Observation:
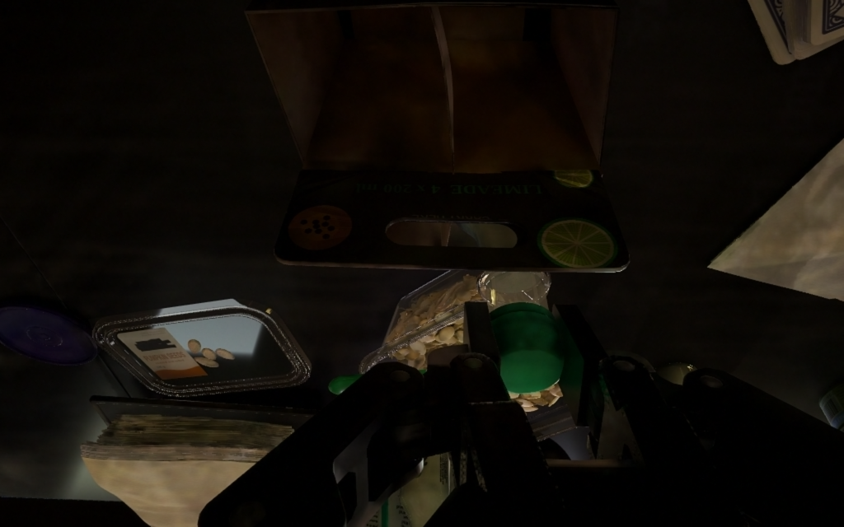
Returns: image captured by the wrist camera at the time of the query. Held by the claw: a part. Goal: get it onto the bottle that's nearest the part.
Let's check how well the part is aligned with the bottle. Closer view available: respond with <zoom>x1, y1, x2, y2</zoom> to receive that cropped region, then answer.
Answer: <zoom>430, 280, 560, 410</zoom>
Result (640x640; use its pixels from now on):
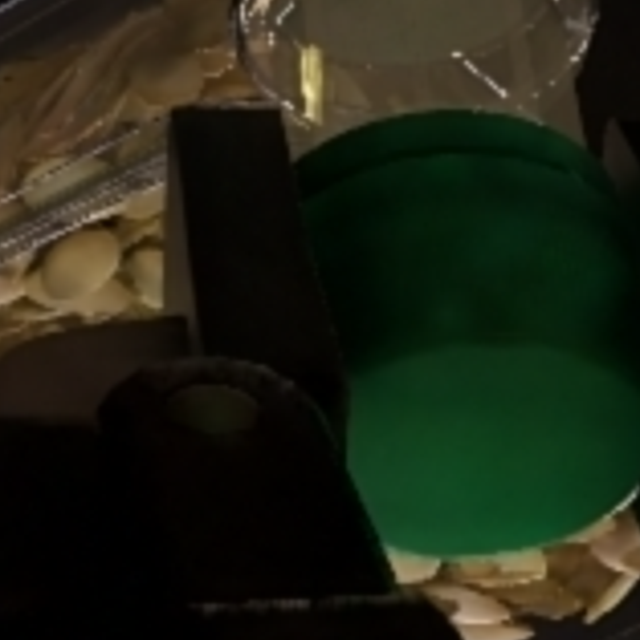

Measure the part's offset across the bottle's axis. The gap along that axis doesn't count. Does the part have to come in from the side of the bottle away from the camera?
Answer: No

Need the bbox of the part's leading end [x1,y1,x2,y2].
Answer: [248, 107, 621, 349]

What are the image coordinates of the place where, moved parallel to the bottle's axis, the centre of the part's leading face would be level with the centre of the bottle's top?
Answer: (427, 182)

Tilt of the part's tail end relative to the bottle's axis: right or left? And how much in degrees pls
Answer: 1° right

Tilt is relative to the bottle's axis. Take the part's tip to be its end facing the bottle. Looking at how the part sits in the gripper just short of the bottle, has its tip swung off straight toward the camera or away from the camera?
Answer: Its tip has swung 3° away from the camera.

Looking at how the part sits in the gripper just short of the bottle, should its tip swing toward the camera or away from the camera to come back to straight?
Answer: Its tip should swing 3° toward the camera.

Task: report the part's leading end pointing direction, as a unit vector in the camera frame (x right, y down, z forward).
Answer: [0.02, -0.67, 0.74]

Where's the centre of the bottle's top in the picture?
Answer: (436, 197)

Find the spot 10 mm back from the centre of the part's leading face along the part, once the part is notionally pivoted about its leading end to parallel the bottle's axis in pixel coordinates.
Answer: (450, 357)

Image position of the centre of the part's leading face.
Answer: (434, 234)

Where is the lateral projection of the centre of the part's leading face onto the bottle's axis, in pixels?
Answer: (442, 249)
